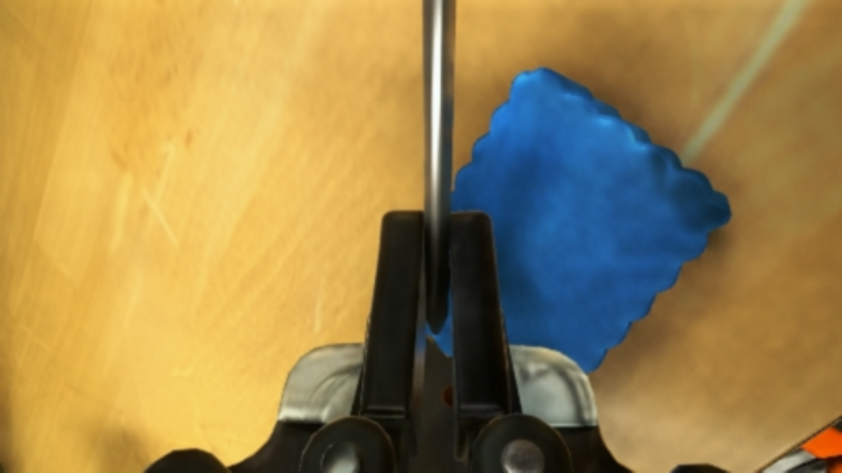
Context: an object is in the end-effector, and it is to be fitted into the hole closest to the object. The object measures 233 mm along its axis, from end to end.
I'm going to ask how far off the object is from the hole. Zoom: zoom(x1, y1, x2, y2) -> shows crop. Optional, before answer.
zoom(290, 153, 610, 473)
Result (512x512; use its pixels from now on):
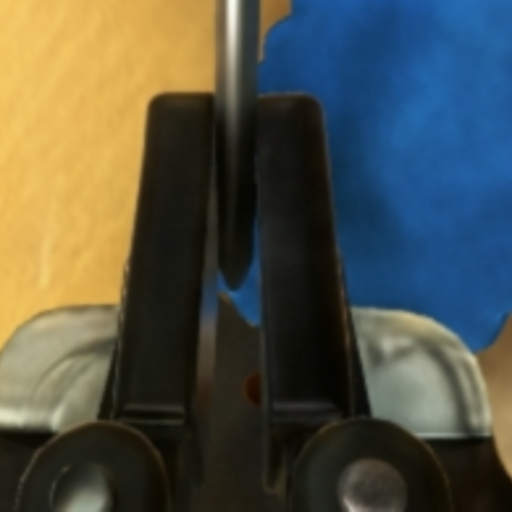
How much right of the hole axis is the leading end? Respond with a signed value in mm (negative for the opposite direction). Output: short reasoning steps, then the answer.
Leading end at (234, 287), hole at (265, 388)
Gap along the axis ≈ 27.4 mm
Pushed straight in, it lands at (232, 413)
Its miss has a component of 32.4 px left
Scale that way ≈ 6.83 px/mm
Offset = 32.4 / 6.83 = 4.7 mm
=> -4.7
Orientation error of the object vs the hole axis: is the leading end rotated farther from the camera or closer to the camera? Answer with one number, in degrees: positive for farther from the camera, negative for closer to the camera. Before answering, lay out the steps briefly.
If it were straight, the object would be seen about 41° from end-on
It's seen about 47° from end-on
Its rear end leans 47 - 41 = 6° farther from the camera, so its leading end points closer to the camera
=> -6
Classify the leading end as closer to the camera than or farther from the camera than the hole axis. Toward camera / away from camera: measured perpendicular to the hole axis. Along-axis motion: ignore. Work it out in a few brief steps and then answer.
Leading end at (234, 287), hole at (265, 388)
Gap along the axis ≈ 27.4 mm
Pushed straight in, it lands at (232, 413)
Its miss has a component of 26.2 px closer to the camera
Scale that way ≈ 6.02 px/mm
Offset = 26.2 / 6.02 = 4.4 mm
=> Closer
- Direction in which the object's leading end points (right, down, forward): [0.03, 0.85, 0.53]
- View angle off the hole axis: 34 degrees
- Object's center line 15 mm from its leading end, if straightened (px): (235, 197)
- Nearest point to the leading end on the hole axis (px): (273, 262)
